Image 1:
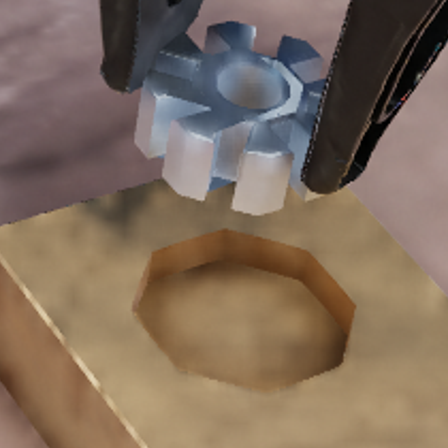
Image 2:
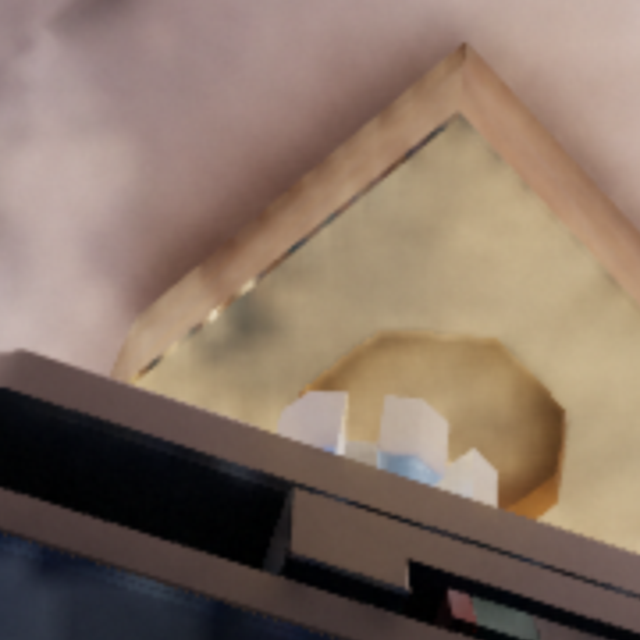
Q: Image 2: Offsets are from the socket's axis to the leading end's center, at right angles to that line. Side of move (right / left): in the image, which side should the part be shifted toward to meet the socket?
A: Right
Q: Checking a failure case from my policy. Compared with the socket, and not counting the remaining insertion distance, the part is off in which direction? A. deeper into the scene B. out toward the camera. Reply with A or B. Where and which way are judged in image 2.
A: B
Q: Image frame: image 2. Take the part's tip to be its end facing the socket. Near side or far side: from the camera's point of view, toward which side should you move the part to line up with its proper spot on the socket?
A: Far side
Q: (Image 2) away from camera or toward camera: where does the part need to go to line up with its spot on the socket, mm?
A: away from camera, 7.9 mm
